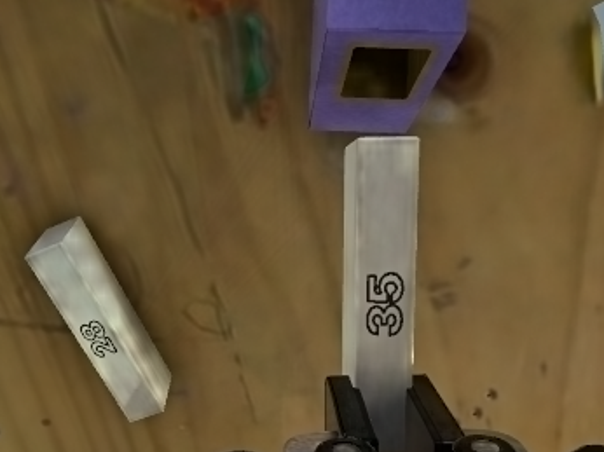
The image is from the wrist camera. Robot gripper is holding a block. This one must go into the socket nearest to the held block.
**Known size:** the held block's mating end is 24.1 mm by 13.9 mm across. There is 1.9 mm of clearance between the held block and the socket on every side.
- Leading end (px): (379, 141)
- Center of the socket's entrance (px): (382, 75)
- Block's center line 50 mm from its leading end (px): (375, 346)
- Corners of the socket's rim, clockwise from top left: (353, 46), (432, 49), (406, 99), (340, 96)
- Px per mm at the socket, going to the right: 4.1
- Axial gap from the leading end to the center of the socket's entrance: 18.1 mm
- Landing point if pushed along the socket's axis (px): (382, 68)

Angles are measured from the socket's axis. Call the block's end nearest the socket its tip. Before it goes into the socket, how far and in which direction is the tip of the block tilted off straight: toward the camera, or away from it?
14.3° toward the camera

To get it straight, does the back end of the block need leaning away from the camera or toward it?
Toward the camera

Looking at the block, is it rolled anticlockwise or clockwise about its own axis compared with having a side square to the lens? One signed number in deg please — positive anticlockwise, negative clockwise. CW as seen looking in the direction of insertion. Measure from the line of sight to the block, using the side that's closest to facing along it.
-9.4

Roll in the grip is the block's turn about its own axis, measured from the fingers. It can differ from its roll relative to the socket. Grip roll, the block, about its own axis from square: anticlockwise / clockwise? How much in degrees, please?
Anticlockwise, 0.5°

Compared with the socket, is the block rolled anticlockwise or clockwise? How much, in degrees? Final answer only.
Clockwise, 0.2°

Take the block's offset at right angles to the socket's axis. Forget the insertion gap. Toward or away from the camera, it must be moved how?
Away from the camera
